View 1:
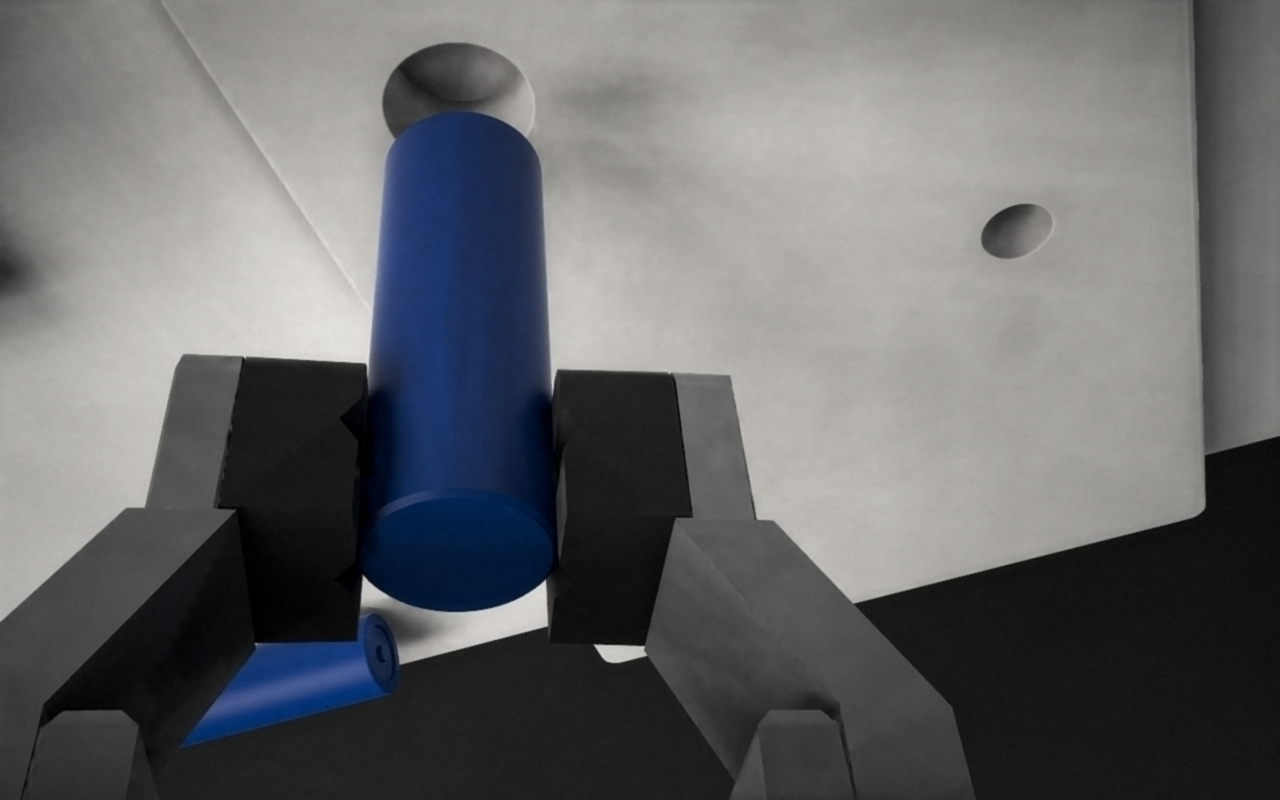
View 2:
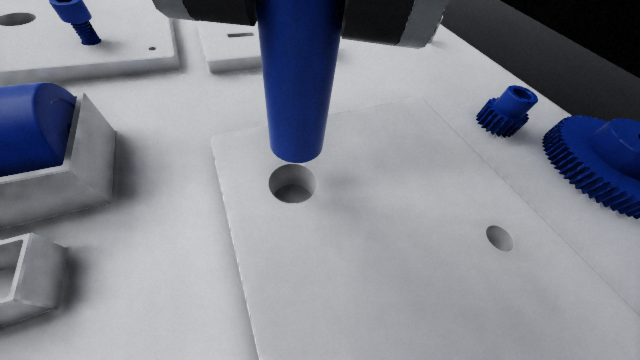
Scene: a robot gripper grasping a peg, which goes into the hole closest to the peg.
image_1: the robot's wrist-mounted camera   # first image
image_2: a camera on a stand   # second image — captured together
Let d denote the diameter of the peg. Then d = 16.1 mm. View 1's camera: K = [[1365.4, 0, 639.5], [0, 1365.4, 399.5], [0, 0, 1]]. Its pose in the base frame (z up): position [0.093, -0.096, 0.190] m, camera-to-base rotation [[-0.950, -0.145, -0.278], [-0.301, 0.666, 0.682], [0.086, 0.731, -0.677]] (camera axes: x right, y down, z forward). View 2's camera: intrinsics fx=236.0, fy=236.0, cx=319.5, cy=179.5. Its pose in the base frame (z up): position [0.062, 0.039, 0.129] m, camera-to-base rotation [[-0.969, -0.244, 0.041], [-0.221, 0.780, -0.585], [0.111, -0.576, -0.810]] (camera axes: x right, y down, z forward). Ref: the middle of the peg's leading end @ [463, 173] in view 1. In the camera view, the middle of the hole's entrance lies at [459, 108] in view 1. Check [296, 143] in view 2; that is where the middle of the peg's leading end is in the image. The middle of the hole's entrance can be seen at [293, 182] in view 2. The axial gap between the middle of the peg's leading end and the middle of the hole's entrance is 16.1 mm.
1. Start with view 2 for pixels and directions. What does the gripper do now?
Shift the peg 0.7 mm left and 3.3 mm towards the camera. Then guide it straight in.
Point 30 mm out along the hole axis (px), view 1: [458, 288]
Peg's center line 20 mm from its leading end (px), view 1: [461, 306]
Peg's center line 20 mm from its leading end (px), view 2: [298, 85]
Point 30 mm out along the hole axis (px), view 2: [295, 114]
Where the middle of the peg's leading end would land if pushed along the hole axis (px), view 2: [295, 175]
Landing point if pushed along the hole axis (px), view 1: [463, 84]
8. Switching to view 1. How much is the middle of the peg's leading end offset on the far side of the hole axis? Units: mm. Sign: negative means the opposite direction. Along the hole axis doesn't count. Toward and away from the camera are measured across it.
-3.3
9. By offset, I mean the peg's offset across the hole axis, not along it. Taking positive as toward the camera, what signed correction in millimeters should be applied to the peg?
-3.3 mm
